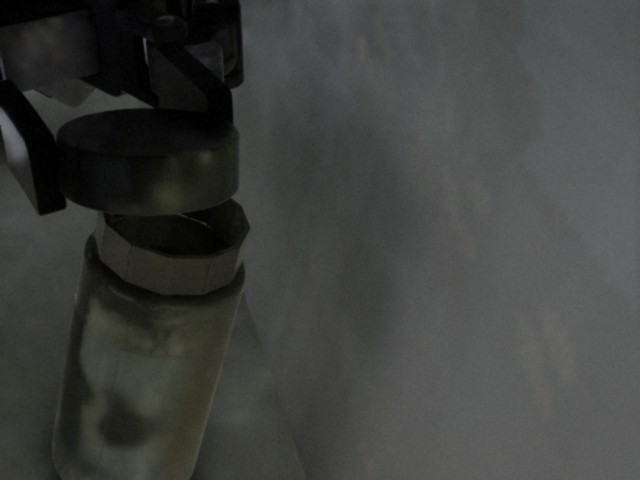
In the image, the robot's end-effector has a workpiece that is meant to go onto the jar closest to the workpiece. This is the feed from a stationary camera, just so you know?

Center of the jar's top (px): (176, 214)
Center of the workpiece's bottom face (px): (150, 185)
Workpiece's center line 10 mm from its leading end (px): (149, 147)
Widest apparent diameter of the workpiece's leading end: 180 px
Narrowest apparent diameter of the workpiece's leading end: 58 px
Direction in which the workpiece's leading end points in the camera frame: [-0.04, 0.93, 0.38]
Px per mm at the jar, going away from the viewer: 2.1
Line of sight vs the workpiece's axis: 71°
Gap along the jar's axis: 7.7 mm
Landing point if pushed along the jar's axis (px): (145, 211)
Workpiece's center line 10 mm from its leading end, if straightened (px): (156, 151)
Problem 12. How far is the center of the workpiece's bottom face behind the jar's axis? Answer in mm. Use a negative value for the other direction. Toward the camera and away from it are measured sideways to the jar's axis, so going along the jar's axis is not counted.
-1.4
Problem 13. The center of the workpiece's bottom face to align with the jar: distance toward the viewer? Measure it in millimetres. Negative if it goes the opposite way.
-1.4
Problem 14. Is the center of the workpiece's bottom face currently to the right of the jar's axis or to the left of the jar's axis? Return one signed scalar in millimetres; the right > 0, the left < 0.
-7.7
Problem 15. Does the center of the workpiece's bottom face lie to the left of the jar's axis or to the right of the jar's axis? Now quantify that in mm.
Left, 7.7 mm
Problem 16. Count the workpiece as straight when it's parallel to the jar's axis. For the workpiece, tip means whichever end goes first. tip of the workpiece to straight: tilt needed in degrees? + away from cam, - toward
+12°
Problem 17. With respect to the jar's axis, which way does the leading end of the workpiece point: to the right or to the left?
Right
